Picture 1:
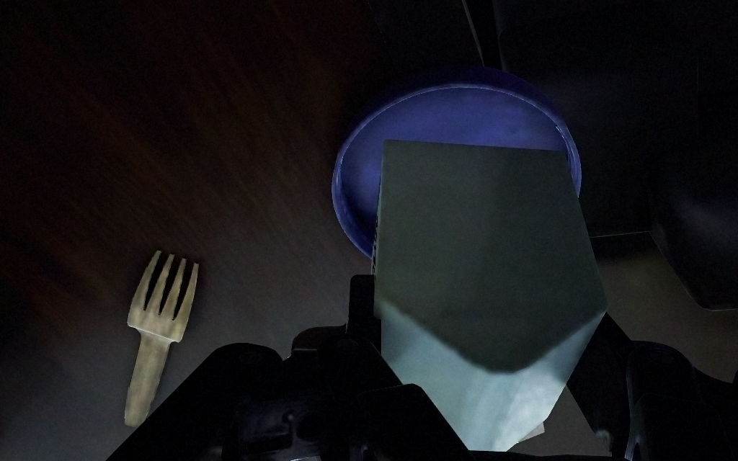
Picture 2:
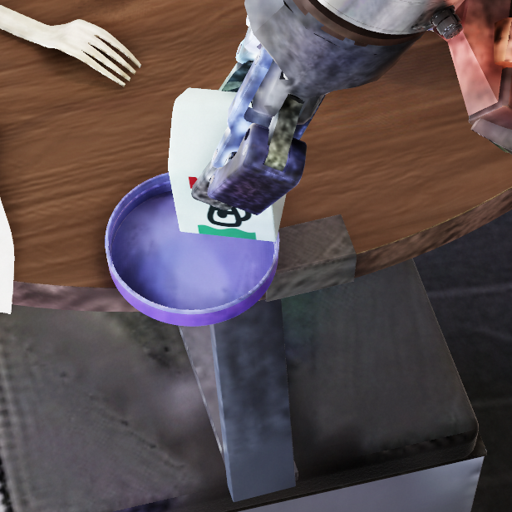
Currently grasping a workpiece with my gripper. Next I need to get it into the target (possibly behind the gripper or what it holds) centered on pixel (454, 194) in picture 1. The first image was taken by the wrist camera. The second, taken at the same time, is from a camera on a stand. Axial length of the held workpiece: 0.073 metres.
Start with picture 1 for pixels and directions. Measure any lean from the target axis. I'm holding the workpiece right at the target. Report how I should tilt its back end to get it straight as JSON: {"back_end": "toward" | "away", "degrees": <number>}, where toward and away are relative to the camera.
{"back_end": "toward", "degrees": 6}
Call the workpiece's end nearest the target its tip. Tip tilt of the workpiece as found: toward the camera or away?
As found, the tip is tilted 6° toward the camera.
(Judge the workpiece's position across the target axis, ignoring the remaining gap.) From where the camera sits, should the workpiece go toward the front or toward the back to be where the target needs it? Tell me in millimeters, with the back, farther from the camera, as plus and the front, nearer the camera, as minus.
+23.7 mm
